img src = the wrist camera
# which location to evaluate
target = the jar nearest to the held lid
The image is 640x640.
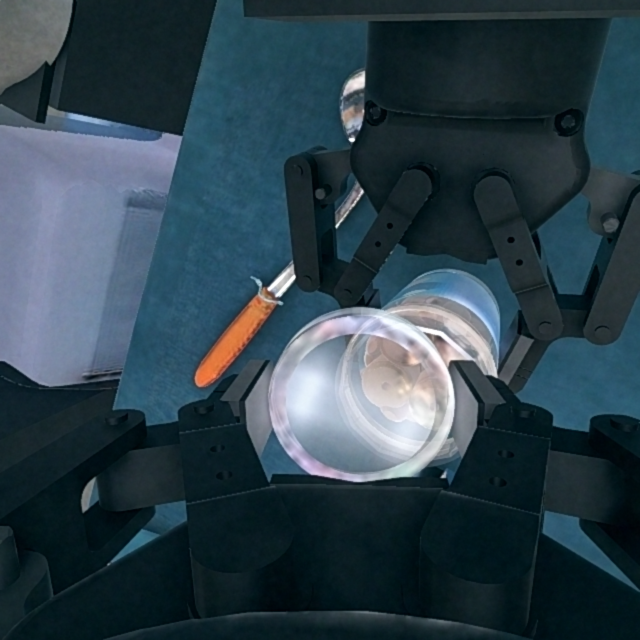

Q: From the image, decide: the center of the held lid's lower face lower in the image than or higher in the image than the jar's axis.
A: Higher
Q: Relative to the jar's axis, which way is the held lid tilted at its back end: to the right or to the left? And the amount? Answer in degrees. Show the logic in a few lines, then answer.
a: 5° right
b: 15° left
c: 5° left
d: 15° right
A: Leading end at [359, 392]
10 mm back along its center line: [359, 404]
If it were straight, that would be at [350, 405]
The difference has a component of 8.4 px to the right
At about 3.25 px/mm, that's 8.4 / 3.25 = 2.6 mm
Its back end leans asin(2.6 / 10) = 15° that way, so its leading end points to the left
So: d
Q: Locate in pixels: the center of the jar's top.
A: [406, 395]
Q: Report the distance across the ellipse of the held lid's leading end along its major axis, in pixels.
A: 175
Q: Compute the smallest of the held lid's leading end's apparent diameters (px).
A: 164
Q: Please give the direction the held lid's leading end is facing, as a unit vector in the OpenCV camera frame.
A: [0.10, -0.20, 0.97]
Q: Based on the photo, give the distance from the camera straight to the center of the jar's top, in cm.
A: 16.2 cm
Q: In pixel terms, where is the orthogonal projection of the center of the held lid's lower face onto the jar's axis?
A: [399, 408]
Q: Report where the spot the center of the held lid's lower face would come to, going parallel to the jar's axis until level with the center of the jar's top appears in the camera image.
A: [368, 381]
